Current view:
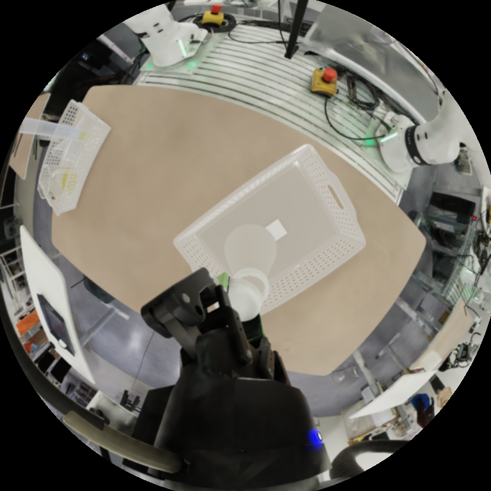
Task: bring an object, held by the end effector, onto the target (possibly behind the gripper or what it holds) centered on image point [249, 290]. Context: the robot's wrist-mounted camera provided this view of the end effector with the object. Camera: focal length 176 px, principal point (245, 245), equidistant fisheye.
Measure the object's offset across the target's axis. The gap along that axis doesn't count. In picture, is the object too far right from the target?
No
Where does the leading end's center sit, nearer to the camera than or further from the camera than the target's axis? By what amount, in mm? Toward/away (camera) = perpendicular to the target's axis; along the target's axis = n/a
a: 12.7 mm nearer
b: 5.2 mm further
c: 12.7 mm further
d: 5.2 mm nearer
b
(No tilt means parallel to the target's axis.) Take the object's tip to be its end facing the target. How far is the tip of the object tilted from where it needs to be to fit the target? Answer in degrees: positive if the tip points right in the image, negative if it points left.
+9°
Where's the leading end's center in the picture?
(238, 297)
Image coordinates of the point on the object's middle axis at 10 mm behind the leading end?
(236, 303)
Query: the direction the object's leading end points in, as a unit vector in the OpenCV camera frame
[0.21, -0.39, 0.90]
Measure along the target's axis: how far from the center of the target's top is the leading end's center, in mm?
8.2 mm
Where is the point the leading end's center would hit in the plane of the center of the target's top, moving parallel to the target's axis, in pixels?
(239, 293)
